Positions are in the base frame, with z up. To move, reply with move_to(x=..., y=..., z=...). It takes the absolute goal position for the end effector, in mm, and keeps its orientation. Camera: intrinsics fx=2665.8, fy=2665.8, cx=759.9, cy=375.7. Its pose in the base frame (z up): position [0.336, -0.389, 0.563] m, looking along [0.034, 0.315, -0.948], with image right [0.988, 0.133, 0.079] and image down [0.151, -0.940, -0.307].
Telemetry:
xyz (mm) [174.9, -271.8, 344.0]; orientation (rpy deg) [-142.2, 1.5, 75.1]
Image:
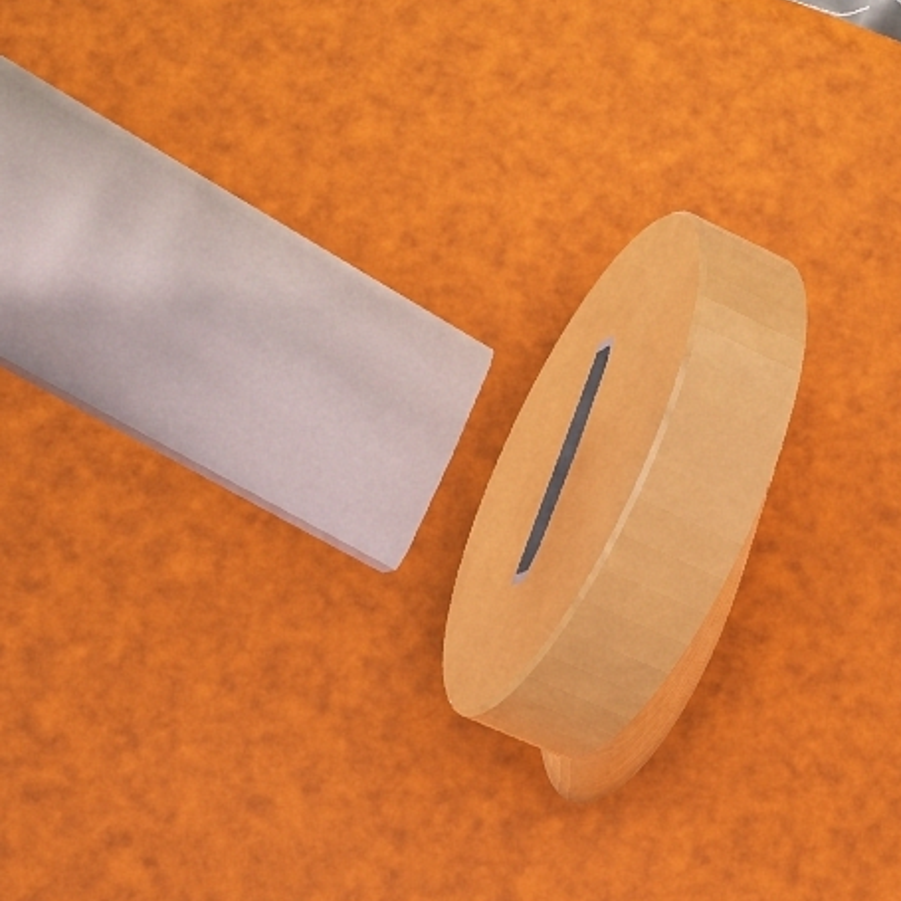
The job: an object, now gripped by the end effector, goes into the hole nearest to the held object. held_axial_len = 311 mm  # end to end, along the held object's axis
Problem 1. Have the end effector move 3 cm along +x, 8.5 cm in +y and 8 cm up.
move_to(x=204.9, y=-186.8, z=424.0)
